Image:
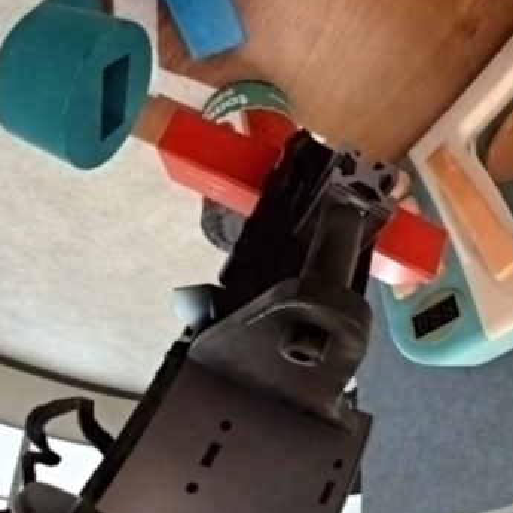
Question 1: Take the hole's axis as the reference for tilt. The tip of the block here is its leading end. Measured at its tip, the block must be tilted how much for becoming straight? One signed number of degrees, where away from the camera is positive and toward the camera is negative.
-2°
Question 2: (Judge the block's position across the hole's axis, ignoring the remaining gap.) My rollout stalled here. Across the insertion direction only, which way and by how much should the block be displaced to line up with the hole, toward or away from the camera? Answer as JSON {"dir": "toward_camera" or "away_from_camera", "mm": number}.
{"dir": "away_from_camera", "mm": 6.4}
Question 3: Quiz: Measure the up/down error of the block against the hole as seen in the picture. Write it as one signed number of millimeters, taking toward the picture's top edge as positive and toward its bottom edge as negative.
-7.9 mm
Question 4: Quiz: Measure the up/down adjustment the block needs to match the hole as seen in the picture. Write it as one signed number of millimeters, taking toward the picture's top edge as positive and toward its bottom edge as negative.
+7.9 mm
